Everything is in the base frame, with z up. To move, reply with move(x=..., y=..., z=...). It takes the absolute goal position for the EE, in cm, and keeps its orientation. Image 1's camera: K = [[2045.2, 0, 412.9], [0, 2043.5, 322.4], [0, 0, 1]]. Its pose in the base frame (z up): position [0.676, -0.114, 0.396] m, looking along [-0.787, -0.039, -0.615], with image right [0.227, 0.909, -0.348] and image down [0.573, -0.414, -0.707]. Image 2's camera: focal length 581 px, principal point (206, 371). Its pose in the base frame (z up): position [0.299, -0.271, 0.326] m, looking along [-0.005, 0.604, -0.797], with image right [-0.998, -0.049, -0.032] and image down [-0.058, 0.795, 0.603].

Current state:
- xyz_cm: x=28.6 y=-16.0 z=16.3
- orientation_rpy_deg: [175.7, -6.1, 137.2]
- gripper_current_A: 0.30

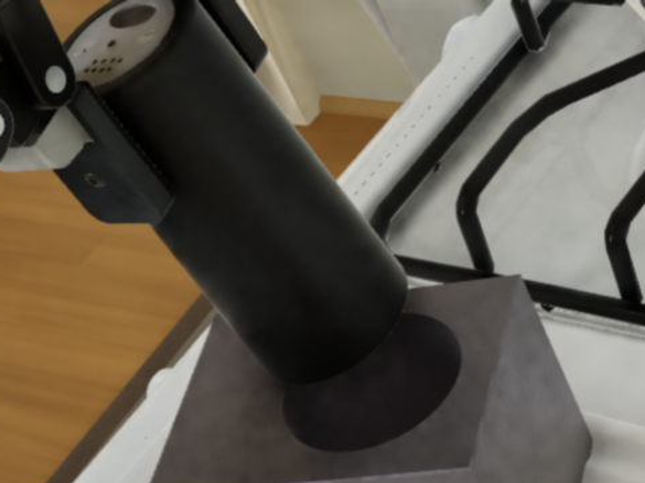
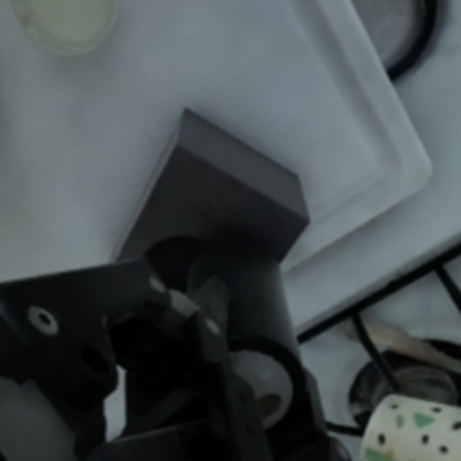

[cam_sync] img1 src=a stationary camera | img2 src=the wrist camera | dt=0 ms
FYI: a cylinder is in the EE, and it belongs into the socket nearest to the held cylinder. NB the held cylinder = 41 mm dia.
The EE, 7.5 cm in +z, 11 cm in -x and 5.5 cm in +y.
move(x=17.6, y=-10.5, z=23.8)
